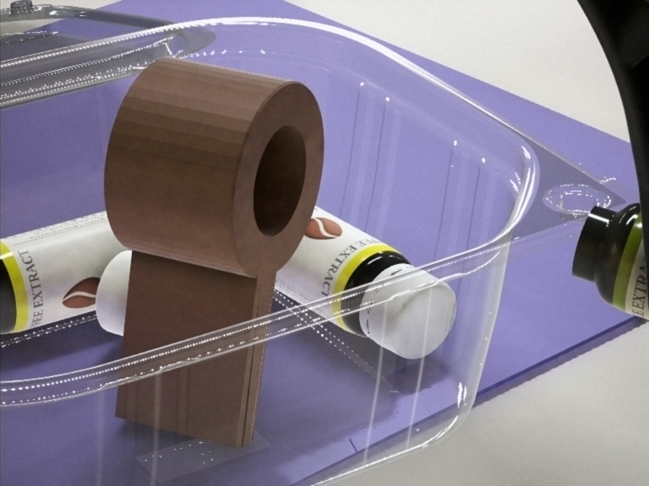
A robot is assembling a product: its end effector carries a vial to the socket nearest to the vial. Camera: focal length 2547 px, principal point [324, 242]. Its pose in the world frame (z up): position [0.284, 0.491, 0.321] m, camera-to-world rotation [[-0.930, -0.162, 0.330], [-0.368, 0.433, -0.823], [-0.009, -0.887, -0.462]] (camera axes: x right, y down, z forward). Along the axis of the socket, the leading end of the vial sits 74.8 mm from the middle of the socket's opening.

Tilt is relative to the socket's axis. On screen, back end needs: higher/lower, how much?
Higher, 5°

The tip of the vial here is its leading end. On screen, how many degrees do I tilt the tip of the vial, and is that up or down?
5°, down

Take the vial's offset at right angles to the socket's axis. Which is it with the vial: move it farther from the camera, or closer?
Move it farther from the camera, 2.0 mm.

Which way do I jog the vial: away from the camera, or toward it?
away

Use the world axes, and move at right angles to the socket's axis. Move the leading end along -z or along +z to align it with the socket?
-z

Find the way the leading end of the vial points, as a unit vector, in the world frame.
[0.99, -0.02, 0.14]

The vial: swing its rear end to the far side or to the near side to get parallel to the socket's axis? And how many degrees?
near side, 7°

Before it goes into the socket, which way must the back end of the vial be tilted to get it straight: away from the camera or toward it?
The back end must be tilted 7° toward the camera.

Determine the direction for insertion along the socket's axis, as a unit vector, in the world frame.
[1.00, -0.08, 0.00]

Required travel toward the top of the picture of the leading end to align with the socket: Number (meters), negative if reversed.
-0.0008

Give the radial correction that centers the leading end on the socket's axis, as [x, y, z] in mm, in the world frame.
[-0.1, -1.4, -1.7]

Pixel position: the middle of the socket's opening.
[280, 180]

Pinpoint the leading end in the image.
[585, 241]

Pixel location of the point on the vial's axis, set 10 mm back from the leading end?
[628, 255]

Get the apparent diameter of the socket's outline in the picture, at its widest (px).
113 px

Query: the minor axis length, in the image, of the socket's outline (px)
48 px

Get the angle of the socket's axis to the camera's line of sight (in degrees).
65°

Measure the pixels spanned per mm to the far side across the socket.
1.8

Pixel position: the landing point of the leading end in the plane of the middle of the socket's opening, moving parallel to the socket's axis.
[277, 176]

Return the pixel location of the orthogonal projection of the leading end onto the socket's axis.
[587, 245]
